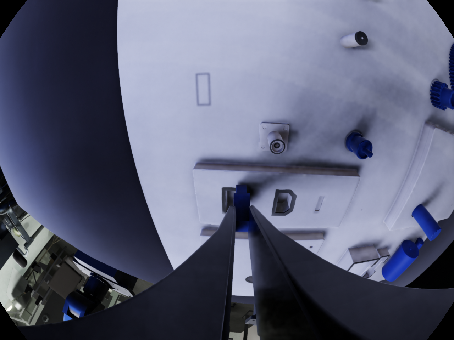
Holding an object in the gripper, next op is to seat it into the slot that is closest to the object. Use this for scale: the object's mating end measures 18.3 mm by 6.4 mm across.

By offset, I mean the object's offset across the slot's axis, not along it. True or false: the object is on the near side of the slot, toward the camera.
True
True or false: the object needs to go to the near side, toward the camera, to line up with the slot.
False
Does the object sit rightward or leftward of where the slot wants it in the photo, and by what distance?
Rightward, 6 mm
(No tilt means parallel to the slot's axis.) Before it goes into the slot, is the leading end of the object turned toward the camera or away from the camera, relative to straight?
toward
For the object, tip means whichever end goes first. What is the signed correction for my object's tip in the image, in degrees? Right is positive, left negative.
5°
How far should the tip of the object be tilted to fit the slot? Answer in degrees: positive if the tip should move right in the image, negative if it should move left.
+5°
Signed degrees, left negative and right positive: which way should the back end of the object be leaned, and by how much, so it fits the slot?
-5°
